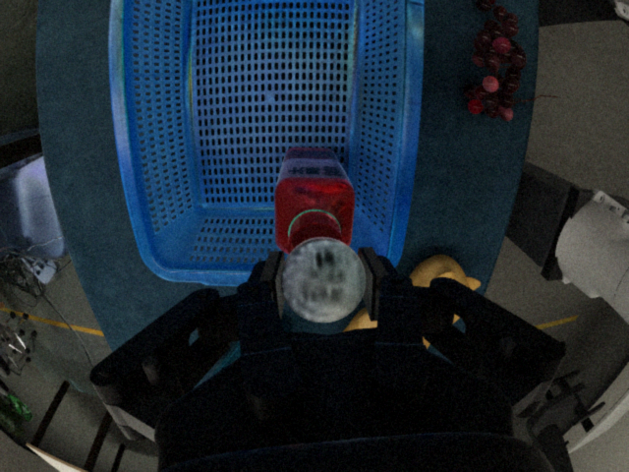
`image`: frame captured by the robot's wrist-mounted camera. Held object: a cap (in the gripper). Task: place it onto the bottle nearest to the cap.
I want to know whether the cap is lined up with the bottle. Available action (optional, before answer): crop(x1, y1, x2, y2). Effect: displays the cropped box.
crop(240, 190, 390, 340)
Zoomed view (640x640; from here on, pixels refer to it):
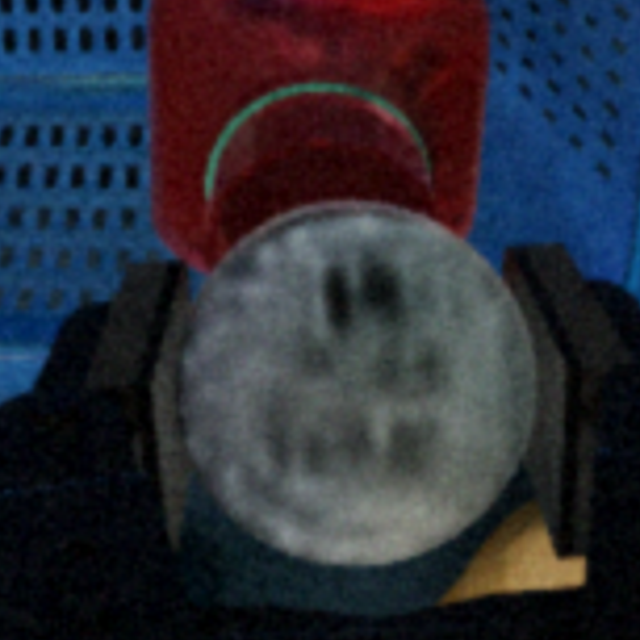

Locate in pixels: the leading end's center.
x=350, y=369

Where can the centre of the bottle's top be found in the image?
x=323, y=248

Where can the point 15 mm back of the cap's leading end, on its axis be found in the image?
x=356, y=390

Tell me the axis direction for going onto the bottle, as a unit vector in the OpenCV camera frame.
[-0.03, -0.45, 0.89]

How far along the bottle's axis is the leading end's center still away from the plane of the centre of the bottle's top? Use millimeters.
33 mm

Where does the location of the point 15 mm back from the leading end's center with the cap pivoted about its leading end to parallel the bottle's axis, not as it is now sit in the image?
x=358, y=447

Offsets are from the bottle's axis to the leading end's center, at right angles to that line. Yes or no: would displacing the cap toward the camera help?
No

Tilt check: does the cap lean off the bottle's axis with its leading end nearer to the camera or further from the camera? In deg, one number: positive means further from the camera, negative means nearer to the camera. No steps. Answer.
26

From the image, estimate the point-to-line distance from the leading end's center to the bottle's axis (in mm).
3 mm
